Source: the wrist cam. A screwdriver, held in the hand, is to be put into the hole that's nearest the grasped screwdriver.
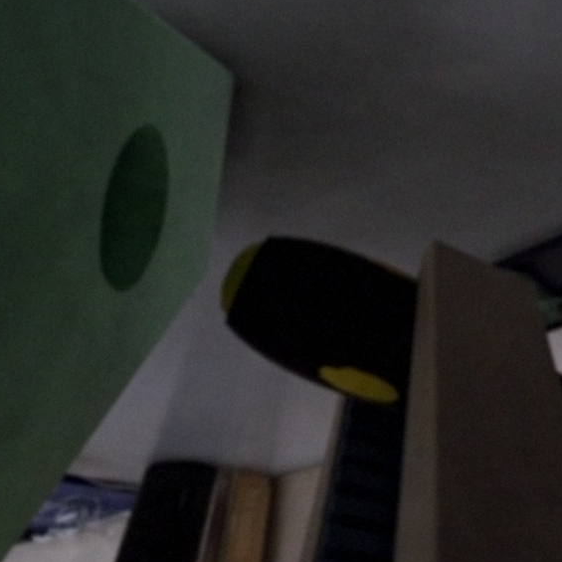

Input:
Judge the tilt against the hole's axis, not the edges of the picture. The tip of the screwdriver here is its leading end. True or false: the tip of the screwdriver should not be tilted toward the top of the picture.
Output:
True
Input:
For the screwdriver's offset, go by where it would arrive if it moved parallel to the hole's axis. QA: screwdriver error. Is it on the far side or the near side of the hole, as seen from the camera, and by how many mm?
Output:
Near side, 2 mm
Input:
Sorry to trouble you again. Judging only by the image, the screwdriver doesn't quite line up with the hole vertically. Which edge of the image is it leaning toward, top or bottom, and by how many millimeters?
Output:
Bottom, 7 mm
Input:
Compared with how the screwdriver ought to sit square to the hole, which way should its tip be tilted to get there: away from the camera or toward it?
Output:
Toward it
